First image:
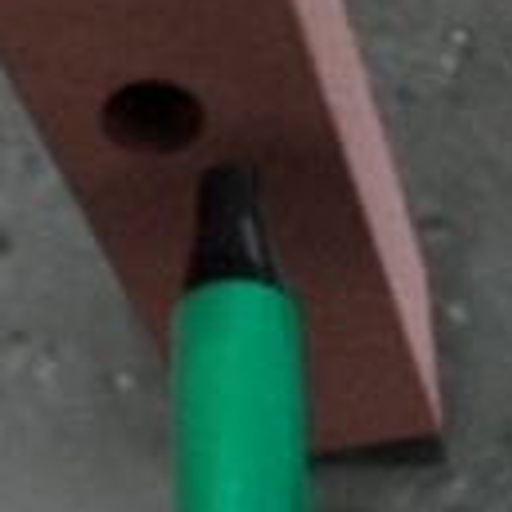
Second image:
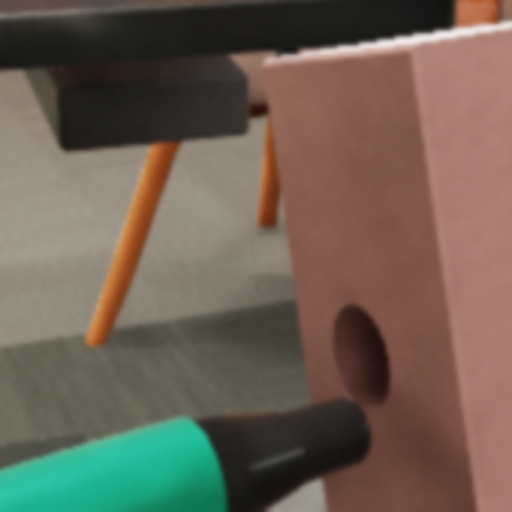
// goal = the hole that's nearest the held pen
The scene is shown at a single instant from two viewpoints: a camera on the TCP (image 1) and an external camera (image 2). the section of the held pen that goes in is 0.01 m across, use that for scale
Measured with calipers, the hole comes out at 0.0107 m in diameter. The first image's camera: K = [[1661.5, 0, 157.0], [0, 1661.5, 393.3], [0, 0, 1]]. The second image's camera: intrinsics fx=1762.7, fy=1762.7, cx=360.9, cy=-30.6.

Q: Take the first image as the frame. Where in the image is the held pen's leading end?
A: (229, 178)
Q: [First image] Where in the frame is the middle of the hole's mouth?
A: (152, 119)
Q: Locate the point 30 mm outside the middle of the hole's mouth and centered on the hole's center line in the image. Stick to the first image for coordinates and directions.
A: (147, 359)
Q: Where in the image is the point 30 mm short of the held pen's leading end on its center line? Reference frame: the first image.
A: (236, 429)
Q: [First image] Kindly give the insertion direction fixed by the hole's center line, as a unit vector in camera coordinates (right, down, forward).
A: [0.01, -0.82, 0.58]
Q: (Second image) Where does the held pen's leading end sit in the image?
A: (357, 428)
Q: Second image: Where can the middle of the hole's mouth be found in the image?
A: (360, 357)
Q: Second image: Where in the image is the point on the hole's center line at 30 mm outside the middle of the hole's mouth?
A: (88, 431)
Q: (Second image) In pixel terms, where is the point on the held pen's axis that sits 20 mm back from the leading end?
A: (172, 487)
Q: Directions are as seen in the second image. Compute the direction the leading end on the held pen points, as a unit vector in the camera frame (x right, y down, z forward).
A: [0.83, -0.13, 0.54]
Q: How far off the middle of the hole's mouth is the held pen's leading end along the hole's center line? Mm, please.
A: 5 mm
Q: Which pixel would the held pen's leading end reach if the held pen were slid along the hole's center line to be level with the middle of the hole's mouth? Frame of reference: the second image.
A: (402, 414)
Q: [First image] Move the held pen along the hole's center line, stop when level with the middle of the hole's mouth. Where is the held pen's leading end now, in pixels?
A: (228, 139)
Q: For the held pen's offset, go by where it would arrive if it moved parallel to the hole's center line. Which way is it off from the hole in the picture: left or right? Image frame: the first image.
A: Right
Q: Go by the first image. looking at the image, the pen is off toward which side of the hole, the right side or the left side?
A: the right side
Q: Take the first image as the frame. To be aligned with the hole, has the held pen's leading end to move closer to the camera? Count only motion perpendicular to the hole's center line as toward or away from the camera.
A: yes
